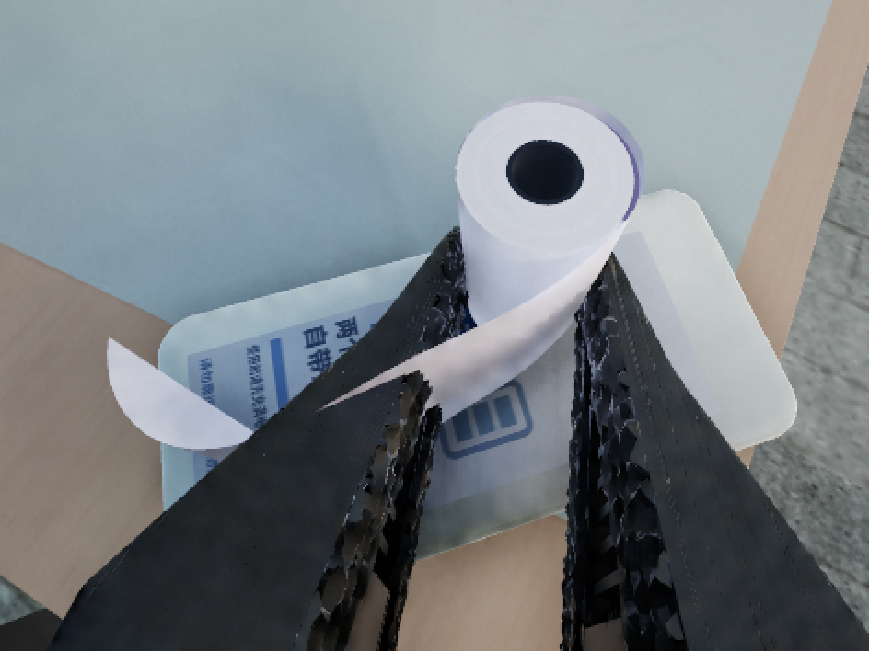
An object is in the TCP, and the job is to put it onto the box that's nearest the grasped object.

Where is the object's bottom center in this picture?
[443, 362]

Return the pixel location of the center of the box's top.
[474, 372]

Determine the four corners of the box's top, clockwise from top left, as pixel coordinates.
[155, 325], [689, 183], [812, 422], [166, 645]

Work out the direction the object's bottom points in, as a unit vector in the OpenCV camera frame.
[0.01, 0.47, 0.88]

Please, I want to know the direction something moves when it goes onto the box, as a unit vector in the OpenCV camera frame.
[-0.02, 0.41, 0.91]

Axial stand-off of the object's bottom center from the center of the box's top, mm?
Can't tell exactly from nearly end-on: about 2 to 16 mm. A look from the side would settle it.

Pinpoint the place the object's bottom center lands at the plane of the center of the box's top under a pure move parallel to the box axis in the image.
[444, 365]

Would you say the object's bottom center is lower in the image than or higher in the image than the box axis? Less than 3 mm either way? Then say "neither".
neither

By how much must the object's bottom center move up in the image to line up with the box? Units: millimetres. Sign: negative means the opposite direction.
-1.6

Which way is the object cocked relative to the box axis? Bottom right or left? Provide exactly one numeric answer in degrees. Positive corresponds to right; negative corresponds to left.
1

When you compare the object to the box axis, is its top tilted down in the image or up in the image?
up

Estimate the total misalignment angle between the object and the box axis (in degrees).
4 degrees
